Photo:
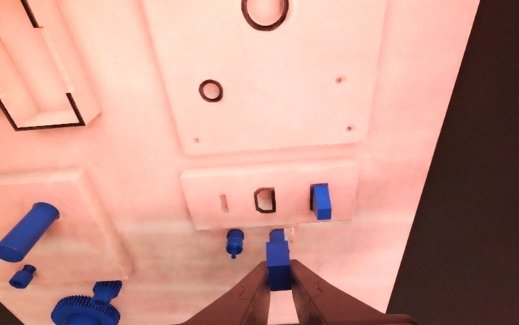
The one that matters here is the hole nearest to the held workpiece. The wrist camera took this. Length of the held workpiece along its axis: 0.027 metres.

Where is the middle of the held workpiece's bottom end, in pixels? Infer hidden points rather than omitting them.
(277, 239)

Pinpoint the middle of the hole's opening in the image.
(264, 200)

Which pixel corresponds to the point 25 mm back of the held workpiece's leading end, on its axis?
(279, 275)

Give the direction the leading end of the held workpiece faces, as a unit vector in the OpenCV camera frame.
[0.00, -0.54, 0.84]

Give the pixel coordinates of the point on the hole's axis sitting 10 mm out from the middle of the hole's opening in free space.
(265, 211)

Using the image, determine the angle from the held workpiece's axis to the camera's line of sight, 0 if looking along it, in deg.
48 degrees

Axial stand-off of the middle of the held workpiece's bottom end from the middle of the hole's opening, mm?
31.2 mm

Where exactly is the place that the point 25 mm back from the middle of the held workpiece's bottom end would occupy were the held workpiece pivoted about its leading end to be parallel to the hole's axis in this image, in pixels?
(279, 276)

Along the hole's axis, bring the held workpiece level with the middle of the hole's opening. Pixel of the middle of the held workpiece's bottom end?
(274, 204)

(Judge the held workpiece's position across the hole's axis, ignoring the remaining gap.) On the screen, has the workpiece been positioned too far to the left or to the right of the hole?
It has been positioned too far to the right.

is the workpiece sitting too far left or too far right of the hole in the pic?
too far right

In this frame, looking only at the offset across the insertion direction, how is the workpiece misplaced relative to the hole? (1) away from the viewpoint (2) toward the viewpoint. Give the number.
1

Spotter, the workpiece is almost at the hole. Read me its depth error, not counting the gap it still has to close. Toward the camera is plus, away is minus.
-3.4 mm

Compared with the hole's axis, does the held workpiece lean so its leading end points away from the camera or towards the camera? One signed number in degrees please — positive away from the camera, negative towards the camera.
1
